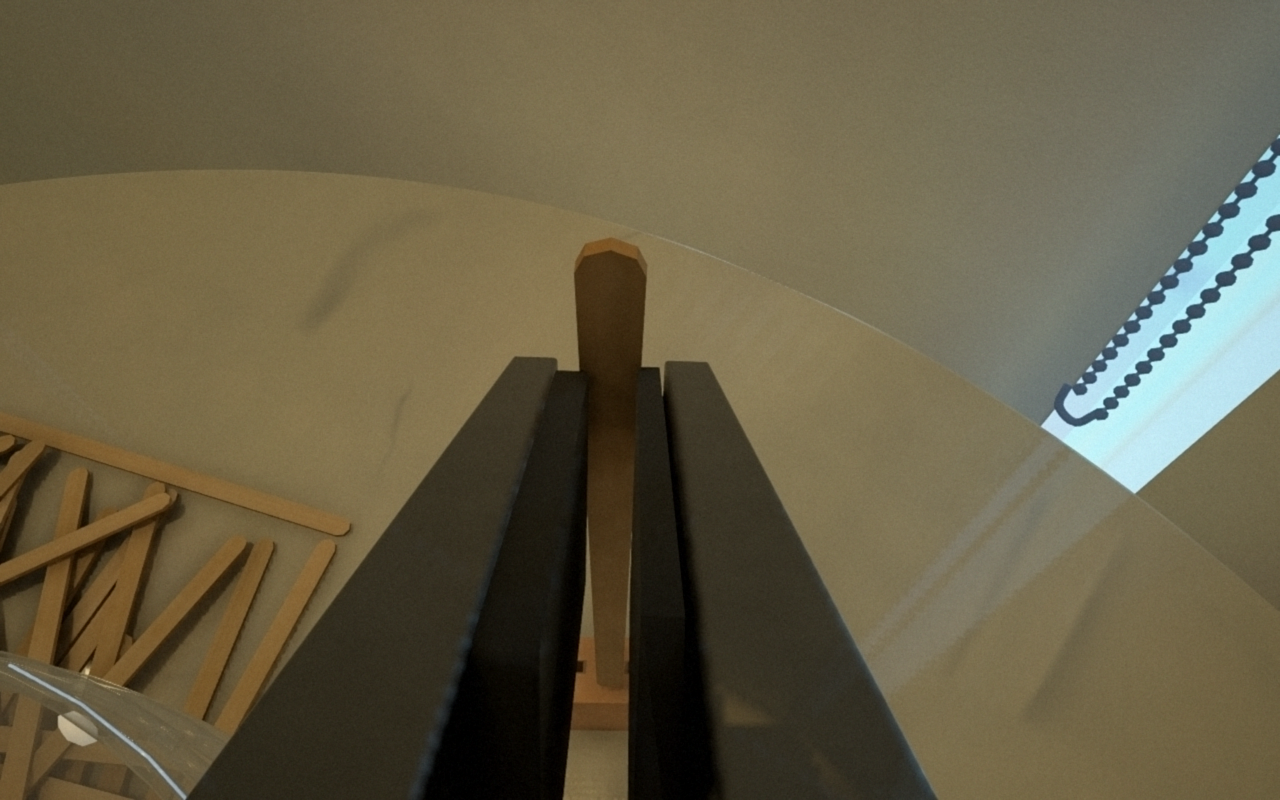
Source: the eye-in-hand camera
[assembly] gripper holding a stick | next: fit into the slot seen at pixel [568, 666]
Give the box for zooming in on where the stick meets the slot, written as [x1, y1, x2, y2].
[490, 570, 690, 770]
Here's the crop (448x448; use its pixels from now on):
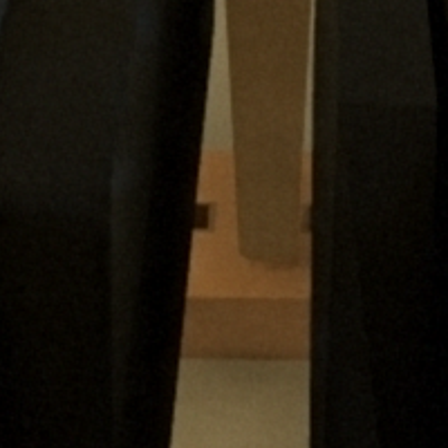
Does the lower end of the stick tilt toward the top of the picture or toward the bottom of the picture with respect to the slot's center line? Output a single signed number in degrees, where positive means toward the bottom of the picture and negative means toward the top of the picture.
-1
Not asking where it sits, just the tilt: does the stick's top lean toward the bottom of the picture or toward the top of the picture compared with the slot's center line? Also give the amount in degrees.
1° down
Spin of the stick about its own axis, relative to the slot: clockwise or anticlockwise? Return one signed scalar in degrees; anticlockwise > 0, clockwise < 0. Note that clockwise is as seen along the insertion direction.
-2
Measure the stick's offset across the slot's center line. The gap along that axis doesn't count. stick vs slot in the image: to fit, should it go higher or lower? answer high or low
high
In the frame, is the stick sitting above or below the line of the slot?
Below
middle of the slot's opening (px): [175, 216]
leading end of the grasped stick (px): [268, 255]
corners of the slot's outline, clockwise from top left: [142, 203], [209, 204], [208, 229], [141, 228]
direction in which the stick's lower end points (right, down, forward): [-0.03, 0.54, 0.84]
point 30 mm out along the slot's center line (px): [157, 121]
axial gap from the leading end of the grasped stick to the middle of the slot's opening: 2.6 mm
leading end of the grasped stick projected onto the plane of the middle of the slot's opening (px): [268, 262]
